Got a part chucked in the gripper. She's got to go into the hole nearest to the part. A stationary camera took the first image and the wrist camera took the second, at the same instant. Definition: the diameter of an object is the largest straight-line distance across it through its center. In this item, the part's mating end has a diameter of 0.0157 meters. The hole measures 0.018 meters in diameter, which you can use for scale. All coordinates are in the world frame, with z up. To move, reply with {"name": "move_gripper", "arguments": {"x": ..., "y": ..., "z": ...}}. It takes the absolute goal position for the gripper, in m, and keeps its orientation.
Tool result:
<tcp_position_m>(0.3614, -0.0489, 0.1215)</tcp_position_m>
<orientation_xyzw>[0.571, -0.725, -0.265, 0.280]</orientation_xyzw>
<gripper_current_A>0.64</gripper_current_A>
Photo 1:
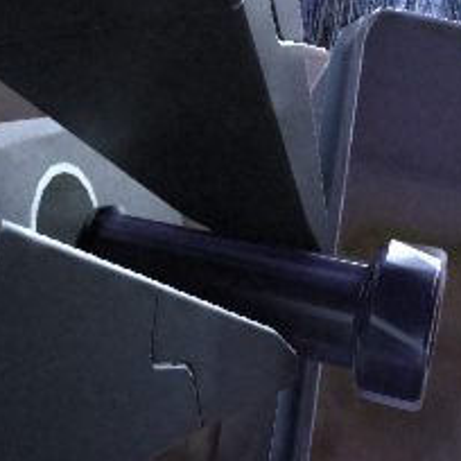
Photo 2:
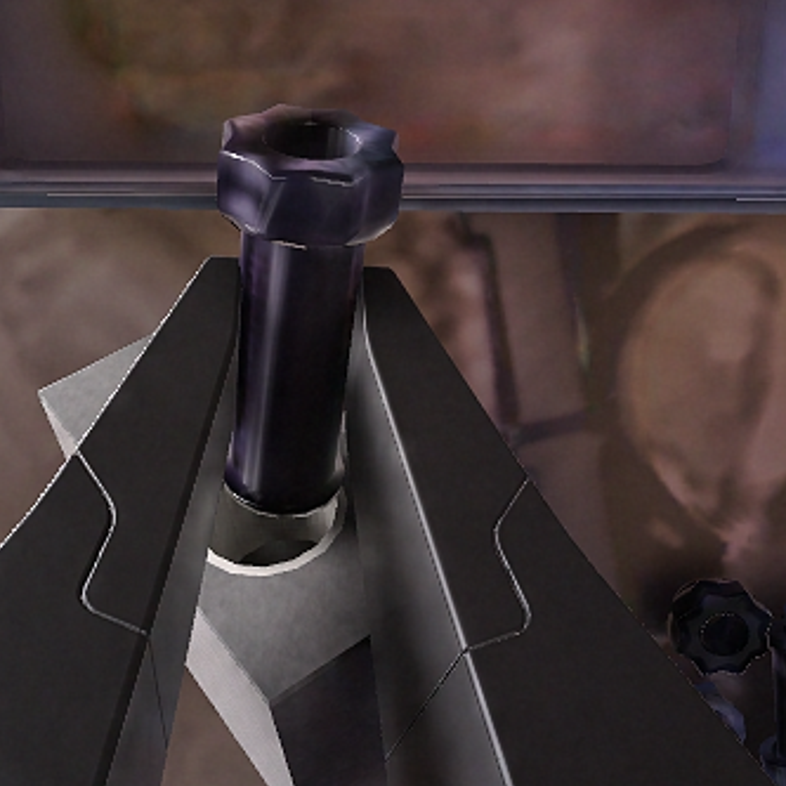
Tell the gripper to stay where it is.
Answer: {"name": "move_gripper", "arguments": {"x": 0.3614, "y": -0.0489, "z": 0.1215}}
